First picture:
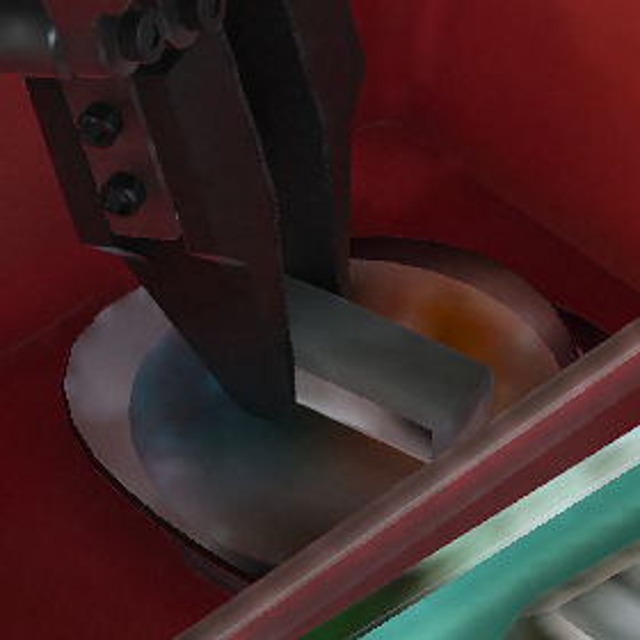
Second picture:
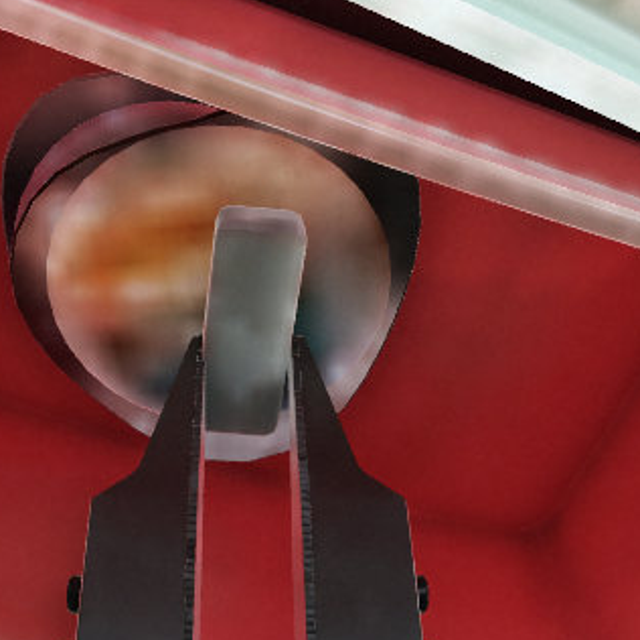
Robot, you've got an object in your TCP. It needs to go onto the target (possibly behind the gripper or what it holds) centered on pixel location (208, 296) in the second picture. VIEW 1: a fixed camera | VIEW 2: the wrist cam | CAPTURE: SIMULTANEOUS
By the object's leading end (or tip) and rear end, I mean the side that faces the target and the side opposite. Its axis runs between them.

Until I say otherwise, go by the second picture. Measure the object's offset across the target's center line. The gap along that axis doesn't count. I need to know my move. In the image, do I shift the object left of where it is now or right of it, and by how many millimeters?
Left of it, 6.0 mm
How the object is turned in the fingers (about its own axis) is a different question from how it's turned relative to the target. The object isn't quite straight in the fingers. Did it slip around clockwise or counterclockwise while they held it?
It slipped around clockwise, 6 degrees.
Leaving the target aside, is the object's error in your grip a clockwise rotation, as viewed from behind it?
Yes
